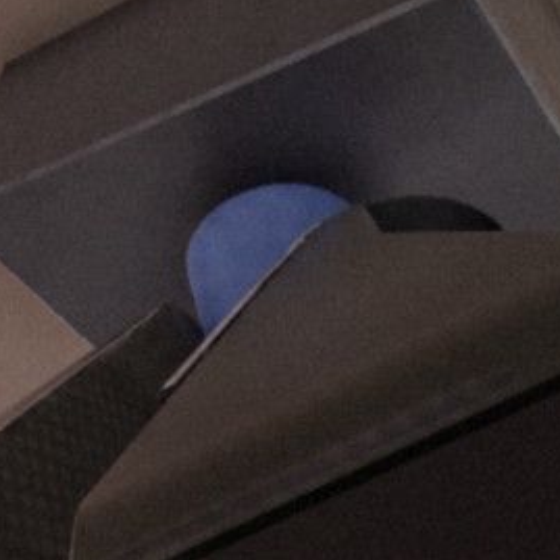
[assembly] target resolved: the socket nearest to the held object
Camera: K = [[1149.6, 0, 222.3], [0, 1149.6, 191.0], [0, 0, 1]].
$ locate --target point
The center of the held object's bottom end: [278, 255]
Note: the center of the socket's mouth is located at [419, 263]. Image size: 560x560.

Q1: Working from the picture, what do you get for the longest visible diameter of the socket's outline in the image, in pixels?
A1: 190 px
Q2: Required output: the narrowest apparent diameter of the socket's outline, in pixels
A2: 126 px
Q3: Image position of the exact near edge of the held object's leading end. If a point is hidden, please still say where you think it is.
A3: [276, 181]
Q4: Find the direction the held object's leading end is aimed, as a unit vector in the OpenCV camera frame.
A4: [-0.10, -0.60, 0.79]
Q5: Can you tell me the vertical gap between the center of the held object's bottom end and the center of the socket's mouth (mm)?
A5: 4.7 mm
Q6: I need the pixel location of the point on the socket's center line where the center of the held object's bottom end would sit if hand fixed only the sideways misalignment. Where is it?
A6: [419, 295]
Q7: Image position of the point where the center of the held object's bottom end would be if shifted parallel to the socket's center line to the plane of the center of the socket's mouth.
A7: [281, 224]
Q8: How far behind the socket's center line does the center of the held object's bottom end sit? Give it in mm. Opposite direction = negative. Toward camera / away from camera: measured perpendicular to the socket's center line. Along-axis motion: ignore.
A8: -4.8
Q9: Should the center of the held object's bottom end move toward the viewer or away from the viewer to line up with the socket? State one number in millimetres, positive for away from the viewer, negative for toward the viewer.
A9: 4.8
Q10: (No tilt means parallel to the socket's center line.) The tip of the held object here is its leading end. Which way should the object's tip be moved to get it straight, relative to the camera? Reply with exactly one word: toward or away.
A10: toward
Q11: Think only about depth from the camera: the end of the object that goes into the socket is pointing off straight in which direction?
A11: Away from the camera
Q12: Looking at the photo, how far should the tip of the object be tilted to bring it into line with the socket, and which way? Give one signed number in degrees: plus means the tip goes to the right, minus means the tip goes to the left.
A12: 13°
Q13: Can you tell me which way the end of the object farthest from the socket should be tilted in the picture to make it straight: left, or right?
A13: Left
